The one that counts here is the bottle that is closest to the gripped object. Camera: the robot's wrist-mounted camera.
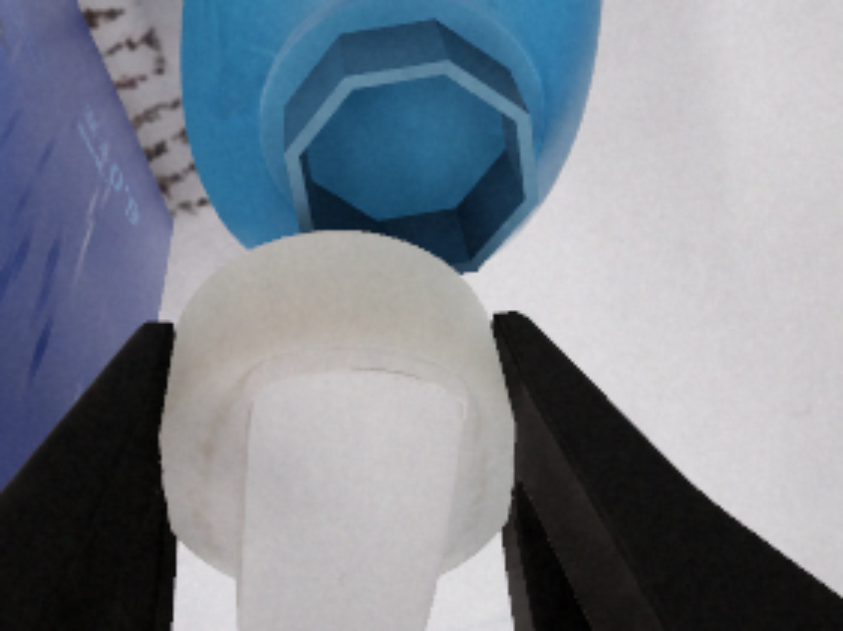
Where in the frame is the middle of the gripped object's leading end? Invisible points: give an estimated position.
(333, 358)
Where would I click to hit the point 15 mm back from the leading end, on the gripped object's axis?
(338, 489)
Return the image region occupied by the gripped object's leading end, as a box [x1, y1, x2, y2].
[172, 229, 493, 472]
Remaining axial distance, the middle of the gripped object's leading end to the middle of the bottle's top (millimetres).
9 mm
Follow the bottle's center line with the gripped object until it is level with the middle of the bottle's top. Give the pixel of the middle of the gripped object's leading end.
(330, 301)
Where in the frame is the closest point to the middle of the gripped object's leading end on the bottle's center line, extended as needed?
(424, 227)
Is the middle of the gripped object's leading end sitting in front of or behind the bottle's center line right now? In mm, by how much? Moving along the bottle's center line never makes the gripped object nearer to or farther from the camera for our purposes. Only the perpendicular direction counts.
behind, 14 mm
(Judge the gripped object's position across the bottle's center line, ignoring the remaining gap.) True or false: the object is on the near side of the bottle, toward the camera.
False
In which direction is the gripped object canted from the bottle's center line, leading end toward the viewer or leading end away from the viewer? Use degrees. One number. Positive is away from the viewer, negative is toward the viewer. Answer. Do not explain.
-5
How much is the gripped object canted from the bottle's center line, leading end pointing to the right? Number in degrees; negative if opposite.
+1
